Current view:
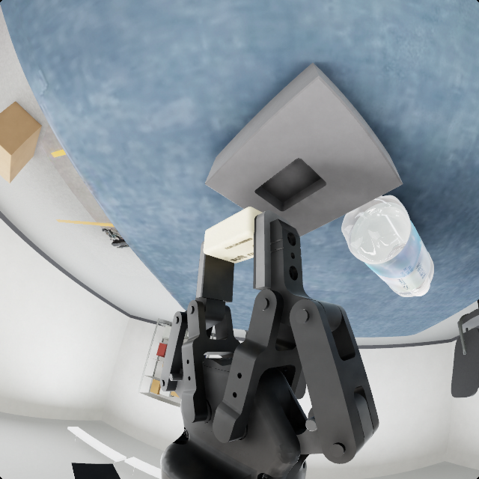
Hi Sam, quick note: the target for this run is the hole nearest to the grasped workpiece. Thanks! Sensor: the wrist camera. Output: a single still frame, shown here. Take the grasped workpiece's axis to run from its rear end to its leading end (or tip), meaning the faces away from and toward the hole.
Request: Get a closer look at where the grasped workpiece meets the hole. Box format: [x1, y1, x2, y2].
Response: [130, 70, 380, 320]
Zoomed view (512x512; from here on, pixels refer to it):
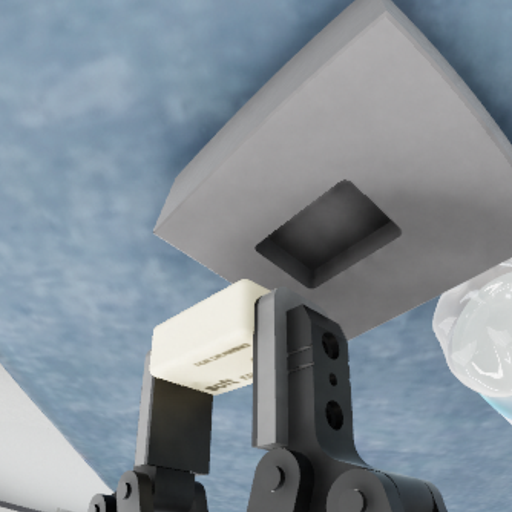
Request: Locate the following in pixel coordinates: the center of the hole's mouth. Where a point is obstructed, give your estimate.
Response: [326, 240]
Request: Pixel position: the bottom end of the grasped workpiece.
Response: [229, 318]
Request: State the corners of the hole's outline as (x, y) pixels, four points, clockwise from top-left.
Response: [252, 248], [345, 177], [405, 233], [311, 290]
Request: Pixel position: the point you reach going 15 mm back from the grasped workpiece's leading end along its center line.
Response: [227, 367]
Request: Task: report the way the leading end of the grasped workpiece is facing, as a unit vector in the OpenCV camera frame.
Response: [0.04, -0.91, 0.40]
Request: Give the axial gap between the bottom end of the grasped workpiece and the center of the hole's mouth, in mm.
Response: 32 mm
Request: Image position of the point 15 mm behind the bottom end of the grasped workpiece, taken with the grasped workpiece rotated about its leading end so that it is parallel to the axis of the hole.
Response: [219, 362]
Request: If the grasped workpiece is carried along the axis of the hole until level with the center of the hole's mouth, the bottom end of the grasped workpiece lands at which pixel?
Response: [246, 240]
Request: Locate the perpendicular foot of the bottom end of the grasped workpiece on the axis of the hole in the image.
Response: [322, 320]
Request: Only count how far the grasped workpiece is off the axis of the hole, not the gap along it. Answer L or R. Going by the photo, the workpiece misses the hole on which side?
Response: L
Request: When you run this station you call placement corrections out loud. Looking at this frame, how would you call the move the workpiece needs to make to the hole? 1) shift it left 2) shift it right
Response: 2
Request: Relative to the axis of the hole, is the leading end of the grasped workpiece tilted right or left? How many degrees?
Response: Left, 8°
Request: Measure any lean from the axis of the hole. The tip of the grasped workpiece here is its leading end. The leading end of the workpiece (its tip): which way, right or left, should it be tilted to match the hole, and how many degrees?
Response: Right, 8°
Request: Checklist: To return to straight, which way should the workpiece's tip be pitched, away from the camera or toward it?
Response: The tip should be pitched 11° away from the camera.
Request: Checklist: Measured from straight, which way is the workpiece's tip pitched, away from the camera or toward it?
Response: The tip is pitched 11° toward the camera.
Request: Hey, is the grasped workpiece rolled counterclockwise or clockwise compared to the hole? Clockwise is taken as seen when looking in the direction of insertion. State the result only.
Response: Clockwise
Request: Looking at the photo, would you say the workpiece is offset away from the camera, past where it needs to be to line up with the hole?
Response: Yes
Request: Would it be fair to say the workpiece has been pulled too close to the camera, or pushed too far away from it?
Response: pushed
